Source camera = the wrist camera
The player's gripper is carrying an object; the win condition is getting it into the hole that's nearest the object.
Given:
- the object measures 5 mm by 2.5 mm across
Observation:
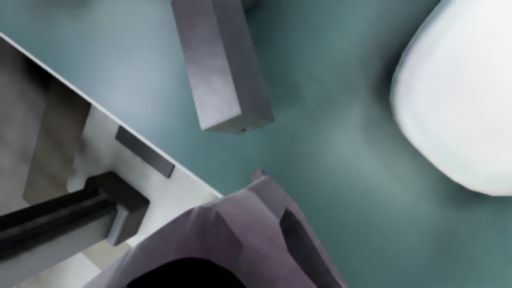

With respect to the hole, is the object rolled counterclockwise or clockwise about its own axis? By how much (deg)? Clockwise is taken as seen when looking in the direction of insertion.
Hard to tell from this view: somewhere between 10.0° clockwise and 20.0° counterclockwise. A closer look or another angle would help.
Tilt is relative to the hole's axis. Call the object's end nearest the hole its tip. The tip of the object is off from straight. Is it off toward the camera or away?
away
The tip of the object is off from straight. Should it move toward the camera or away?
toward
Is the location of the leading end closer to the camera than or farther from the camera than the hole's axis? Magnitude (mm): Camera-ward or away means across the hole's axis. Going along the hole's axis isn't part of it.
farther, 2.9 mm
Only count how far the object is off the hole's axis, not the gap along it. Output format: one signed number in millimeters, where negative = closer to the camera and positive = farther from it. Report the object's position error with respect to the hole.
2.9
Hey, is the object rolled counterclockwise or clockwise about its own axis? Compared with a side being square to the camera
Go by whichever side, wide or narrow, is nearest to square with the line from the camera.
counterclockwise
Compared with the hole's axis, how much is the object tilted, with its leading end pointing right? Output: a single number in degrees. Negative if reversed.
-17.7
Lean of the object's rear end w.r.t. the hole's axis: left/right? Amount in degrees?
right, 17.7°
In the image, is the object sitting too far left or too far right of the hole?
Left
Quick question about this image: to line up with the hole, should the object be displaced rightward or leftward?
It should be displaced rightward.
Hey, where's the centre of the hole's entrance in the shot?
(249, 128)
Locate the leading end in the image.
(255, 171)
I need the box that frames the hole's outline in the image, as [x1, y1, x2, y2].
[240, 125, 257, 131]
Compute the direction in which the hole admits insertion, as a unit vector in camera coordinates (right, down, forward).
[-0.26, -0.95, 0.18]
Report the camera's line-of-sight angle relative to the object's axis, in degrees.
78.3°
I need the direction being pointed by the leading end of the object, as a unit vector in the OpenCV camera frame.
[-0.53, -0.80, 0.27]
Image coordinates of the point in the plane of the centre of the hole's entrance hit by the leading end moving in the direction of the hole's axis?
(244, 131)
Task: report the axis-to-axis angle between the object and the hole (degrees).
18.9°
